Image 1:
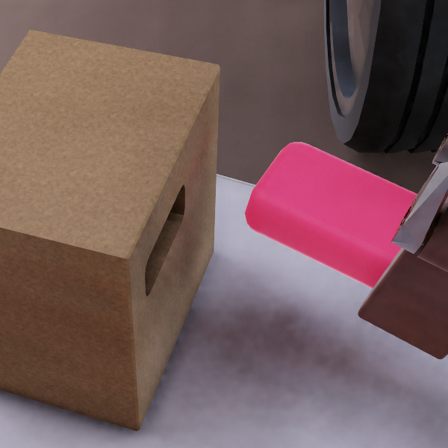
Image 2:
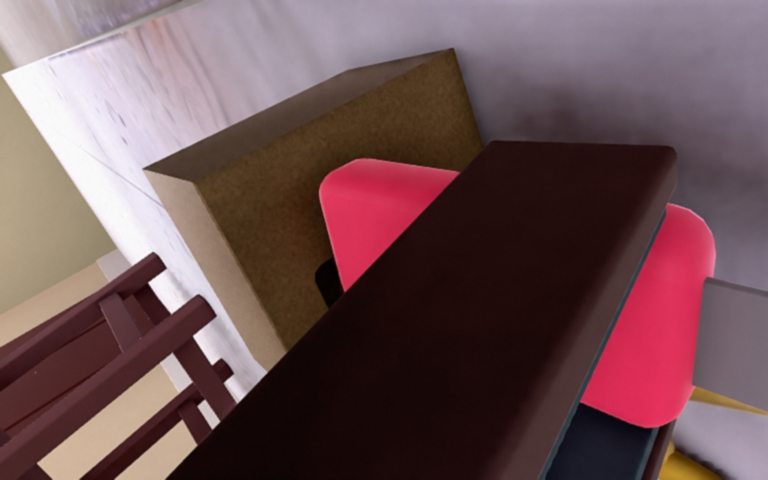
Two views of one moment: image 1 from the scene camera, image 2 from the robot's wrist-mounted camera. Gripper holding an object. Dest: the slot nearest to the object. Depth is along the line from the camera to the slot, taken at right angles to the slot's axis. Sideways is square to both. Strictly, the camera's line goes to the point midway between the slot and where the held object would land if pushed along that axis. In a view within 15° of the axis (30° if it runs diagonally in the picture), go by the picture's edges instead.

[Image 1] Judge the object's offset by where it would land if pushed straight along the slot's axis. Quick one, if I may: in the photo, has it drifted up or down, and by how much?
Up, 19.2 mm

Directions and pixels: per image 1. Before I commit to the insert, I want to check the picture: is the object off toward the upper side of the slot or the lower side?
It's off toward the upper side in the picture.

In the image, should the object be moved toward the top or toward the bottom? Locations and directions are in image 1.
Bottom

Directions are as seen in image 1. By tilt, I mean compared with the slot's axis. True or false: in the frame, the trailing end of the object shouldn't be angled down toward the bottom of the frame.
True

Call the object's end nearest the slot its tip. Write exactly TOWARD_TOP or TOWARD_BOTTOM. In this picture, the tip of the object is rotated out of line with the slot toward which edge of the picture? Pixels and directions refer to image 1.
TOWARD_TOP

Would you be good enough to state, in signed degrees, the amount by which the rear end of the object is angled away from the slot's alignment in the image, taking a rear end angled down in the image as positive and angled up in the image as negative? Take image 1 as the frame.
+13°

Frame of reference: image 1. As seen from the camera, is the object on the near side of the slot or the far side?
far

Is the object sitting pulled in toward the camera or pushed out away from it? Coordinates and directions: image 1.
Pushed out away from the camera, 15.3 mm.

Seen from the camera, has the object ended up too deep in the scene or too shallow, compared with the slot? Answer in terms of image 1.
Too deep
